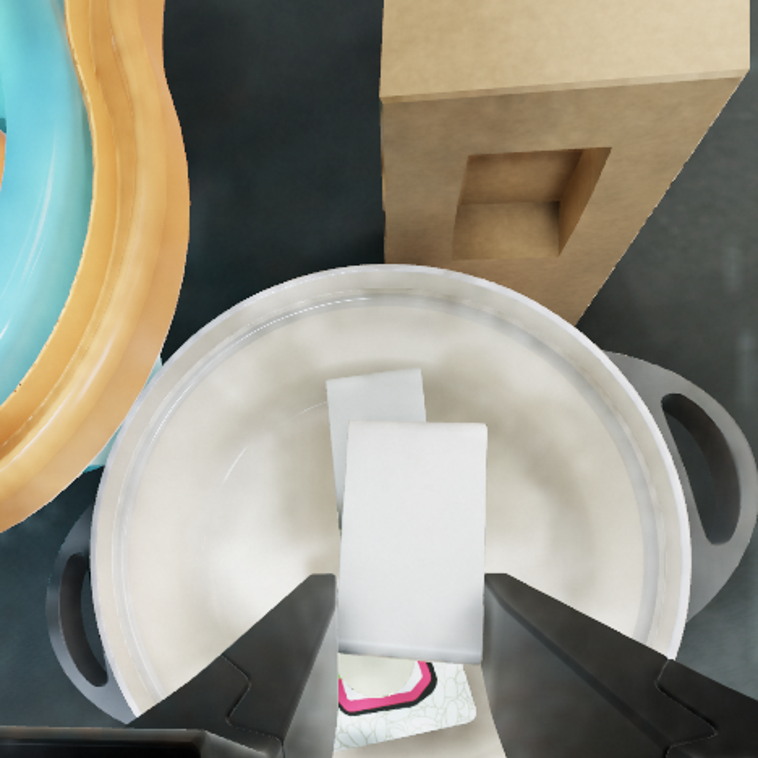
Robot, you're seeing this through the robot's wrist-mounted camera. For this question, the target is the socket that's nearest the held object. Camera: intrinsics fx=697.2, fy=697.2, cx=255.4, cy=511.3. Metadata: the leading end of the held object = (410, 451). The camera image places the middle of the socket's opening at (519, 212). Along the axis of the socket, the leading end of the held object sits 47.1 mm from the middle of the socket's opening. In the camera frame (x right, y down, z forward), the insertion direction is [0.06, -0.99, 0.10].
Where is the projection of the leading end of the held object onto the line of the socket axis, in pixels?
(512, 458)
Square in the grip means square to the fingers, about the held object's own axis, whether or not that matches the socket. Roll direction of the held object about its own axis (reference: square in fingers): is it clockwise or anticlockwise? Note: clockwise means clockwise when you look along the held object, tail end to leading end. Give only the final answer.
Anticlockwise
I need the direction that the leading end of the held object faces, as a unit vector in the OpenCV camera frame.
[0.08, -0.98, 0.19]
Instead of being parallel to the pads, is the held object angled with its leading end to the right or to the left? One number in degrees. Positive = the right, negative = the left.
5
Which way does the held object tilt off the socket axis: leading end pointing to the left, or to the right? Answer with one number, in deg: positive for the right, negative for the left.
0
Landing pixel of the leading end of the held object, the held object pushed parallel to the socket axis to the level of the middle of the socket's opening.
(420, 203)
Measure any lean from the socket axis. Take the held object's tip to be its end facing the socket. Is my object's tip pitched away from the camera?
Yes.
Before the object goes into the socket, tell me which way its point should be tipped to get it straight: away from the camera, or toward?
Toward
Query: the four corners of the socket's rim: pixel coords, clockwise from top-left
(465, 155), (616, 146), (561, 257), (448, 260)
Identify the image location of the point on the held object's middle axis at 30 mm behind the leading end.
(403, 619)
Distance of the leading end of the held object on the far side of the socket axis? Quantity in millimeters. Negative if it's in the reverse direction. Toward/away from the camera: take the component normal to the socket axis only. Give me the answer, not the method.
-6
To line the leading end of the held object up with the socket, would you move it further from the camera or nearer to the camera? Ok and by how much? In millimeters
Further, 6 mm
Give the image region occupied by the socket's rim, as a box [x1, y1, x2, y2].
[448, 146, 616, 260]
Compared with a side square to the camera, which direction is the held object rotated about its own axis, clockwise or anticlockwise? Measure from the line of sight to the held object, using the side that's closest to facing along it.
Clockwise
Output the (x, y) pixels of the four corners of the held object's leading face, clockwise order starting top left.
(348, 416), (487, 419), (459, 479), (354, 474)
